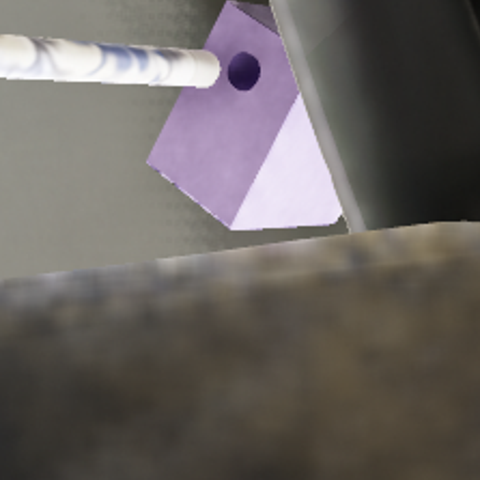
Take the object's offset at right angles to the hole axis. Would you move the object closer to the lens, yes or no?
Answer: Yes

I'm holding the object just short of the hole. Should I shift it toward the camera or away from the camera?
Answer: I should shift it toward the camera.
